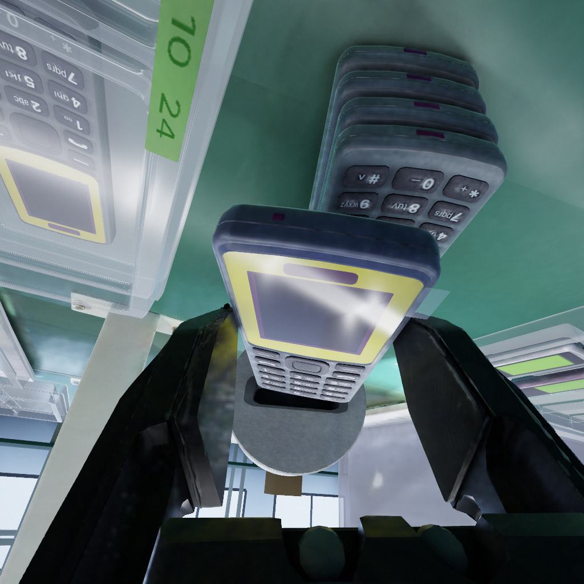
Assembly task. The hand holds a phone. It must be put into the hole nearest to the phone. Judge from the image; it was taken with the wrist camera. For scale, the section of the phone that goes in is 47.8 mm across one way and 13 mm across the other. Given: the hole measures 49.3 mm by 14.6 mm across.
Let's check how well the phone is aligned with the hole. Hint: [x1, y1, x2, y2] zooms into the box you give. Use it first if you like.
[170, 220, 450, 500]
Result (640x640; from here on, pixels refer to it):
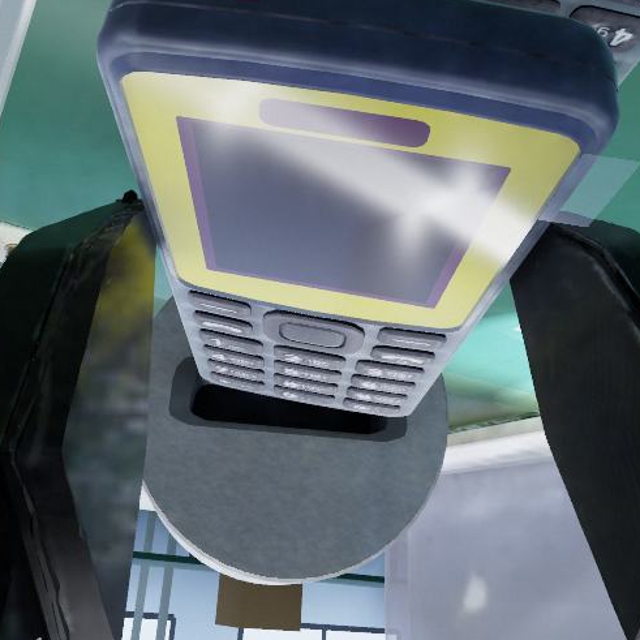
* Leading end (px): [305, 380]
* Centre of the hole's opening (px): [290, 397]
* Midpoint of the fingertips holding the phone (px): [323, 212]
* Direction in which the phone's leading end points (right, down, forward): [-0.01, 0.51, 0.86]
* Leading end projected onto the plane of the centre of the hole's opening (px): [297, 397]
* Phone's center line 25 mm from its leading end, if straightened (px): [320, 350]

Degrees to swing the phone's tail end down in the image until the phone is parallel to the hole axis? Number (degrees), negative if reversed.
0

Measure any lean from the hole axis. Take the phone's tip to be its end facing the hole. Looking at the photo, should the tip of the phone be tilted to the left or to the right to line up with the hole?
To the left.

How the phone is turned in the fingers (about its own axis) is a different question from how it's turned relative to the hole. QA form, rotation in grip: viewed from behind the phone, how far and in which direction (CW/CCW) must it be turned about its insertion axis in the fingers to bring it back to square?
11° CCW

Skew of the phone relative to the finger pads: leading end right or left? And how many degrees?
0°

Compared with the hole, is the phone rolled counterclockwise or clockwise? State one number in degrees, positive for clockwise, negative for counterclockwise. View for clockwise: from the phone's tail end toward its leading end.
7

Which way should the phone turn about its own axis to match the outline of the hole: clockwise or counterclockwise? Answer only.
Counterclockwise
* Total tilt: 5°
